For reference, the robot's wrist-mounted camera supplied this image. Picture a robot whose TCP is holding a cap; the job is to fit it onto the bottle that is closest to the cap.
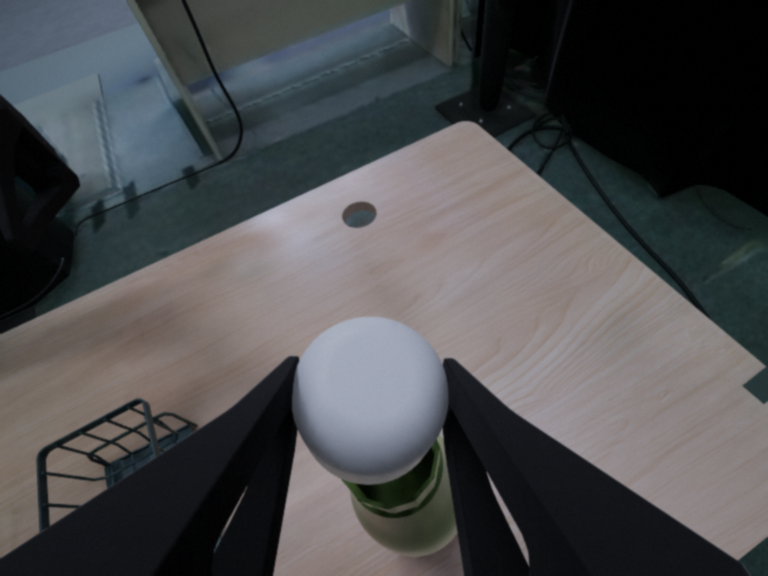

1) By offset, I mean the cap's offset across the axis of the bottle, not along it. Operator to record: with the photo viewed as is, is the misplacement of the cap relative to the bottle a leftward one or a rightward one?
Leftward

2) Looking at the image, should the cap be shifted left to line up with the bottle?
No

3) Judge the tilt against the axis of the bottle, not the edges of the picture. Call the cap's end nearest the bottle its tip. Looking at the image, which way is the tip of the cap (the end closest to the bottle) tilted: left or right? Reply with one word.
left

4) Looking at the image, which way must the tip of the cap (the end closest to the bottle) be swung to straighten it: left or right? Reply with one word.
right

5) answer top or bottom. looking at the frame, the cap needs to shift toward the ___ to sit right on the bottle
bottom

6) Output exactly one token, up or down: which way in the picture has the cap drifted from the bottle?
up

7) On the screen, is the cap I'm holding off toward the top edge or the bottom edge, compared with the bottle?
top
